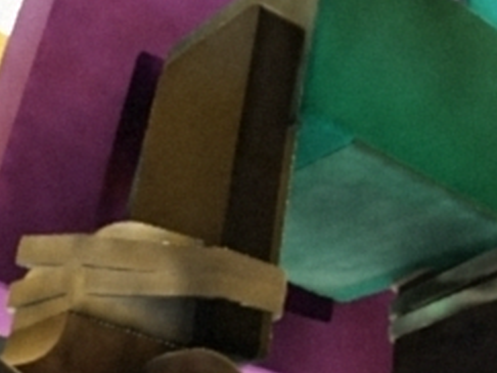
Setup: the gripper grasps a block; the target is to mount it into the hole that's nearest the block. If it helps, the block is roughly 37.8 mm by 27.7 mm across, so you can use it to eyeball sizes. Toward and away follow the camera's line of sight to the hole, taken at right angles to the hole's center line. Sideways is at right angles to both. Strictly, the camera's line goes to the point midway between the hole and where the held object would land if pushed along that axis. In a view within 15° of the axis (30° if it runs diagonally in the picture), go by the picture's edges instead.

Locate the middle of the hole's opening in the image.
(235, 192)
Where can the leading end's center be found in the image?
(255, 180)
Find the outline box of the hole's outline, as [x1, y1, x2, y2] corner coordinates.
[87, 47, 354, 329]
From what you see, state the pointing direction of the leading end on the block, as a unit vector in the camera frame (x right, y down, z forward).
[-0.64, 0.30, 0.71]
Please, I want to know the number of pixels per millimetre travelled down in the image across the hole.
6.6
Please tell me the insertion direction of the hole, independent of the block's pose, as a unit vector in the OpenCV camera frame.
[-0.61, 0.29, 0.74]
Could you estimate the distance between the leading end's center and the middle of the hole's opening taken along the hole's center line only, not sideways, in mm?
6.2
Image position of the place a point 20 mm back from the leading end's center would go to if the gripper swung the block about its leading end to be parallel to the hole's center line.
(338, 138)
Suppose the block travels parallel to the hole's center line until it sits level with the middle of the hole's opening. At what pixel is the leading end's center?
(232, 191)
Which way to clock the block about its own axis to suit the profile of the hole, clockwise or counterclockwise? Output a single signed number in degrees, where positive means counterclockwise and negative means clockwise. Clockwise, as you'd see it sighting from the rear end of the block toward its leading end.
1
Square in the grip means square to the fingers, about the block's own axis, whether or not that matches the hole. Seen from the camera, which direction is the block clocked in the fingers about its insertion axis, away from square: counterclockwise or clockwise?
clockwise
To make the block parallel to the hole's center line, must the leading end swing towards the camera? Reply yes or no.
No
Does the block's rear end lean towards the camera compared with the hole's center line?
No
